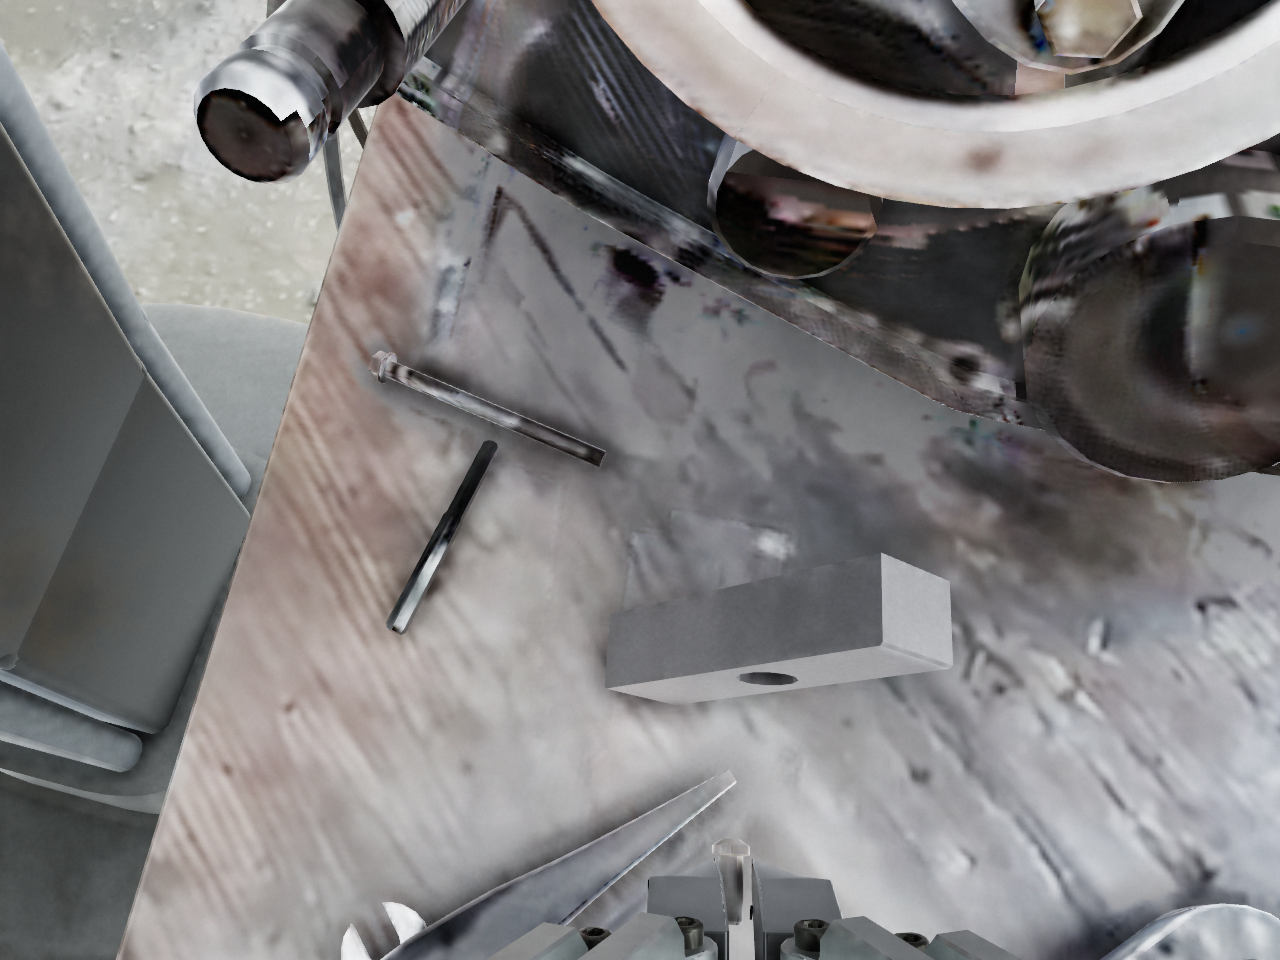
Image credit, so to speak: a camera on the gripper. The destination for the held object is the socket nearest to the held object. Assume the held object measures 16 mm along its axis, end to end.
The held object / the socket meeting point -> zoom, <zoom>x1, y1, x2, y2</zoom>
<zoom>530, 510, 980, 960</zoom>
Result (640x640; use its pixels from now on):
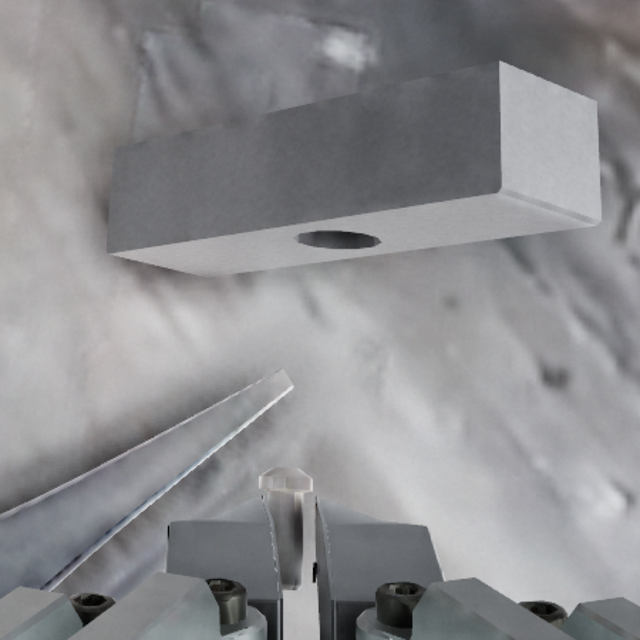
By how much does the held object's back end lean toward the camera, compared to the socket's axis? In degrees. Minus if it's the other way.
-1
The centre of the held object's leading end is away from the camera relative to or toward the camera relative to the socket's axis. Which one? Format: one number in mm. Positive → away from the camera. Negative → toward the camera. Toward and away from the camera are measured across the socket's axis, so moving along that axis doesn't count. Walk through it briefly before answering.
Leading end at [285, 468], socket at [337, 240]
Gap along the axis ≈ 33.1 mm
Pushed straight in, it lands at [292, 234]
Its miss has a component of 3.8 px toward the camera
Scale that way ≈ 1.42 px/mm
Offset = 3.8 / 1.42 = 2.7 mm
Answer: -2.7
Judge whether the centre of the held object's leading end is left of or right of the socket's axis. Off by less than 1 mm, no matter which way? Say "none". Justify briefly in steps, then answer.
Leading end at [285, 468], socket at [337, 240]
Gap along the axis ≈ 33.1 mm
Pushed straight in, it lands at [292, 234]
Its miss has a component of 44.6 px left
Scale that way ≈ 6.76 px/mm
Offset = 44.6 / 6.76 = 6.6 mm
Answer: left
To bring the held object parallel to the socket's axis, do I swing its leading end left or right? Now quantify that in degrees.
1° right
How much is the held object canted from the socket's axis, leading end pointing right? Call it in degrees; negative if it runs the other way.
-1
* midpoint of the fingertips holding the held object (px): [284, 516]
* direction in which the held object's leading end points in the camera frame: [0.04, -0.93, 0.36]
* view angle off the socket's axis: 78°
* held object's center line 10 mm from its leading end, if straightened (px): [283, 544]
